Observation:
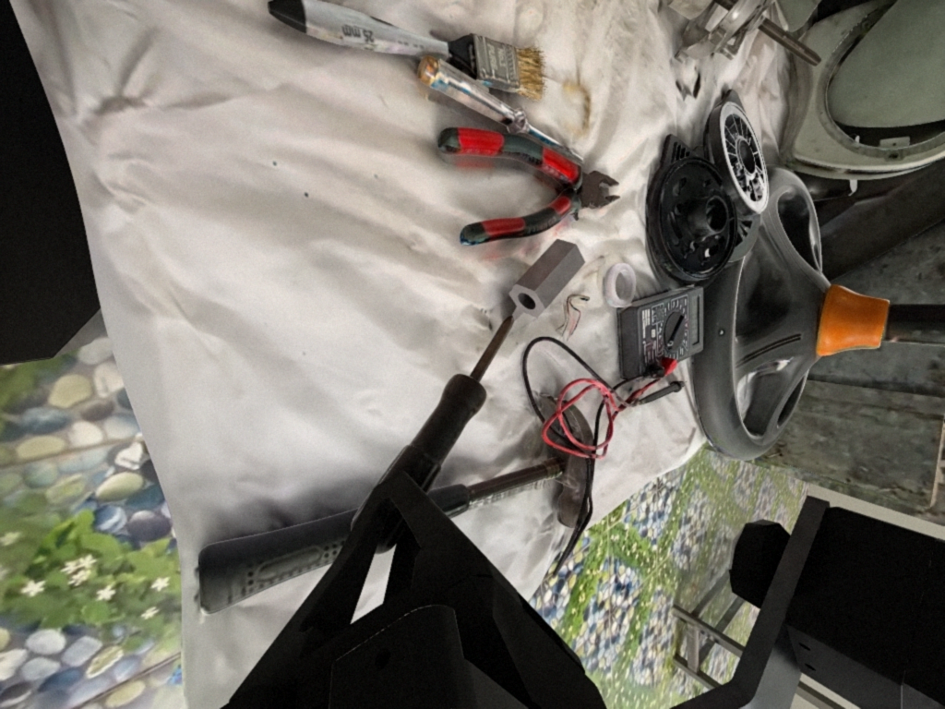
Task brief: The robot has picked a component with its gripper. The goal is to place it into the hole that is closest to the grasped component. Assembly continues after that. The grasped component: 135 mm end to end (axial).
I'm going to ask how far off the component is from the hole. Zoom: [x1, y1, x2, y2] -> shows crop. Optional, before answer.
[470, 260, 570, 360]
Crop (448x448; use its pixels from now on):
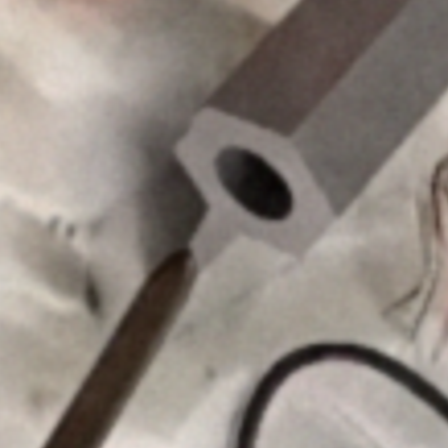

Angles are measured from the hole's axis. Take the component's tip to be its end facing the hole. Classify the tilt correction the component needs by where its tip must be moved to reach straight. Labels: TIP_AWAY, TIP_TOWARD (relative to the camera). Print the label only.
TIP_TOWARD

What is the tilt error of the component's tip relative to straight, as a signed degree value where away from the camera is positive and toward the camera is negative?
+8°

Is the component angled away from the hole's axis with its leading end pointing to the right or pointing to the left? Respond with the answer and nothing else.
Left

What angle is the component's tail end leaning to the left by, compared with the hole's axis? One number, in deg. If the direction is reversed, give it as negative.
-7

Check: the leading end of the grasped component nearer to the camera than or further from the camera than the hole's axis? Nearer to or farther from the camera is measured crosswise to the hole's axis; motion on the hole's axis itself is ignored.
Nearer

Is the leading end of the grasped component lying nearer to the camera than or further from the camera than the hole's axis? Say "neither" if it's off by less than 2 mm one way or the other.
Nearer

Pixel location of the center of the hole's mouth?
[253, 184]

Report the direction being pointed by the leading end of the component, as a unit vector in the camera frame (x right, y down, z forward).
[0.48, -0.72, 0.49]

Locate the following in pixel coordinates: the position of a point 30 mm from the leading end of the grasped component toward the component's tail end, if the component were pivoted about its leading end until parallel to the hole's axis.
[45, 414]

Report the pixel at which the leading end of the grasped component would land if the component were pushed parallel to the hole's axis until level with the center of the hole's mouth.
[262, 169]

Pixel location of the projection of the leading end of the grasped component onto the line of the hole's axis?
[183, 263]
